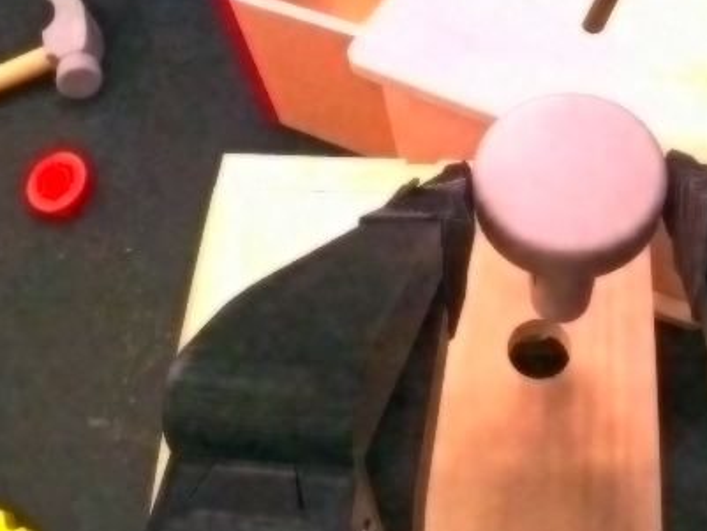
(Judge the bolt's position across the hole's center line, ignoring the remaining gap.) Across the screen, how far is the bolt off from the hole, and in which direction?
4.0 mm to the right

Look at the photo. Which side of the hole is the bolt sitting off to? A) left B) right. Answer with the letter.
B

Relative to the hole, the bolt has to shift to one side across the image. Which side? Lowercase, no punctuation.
left

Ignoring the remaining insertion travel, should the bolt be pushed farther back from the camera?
No.
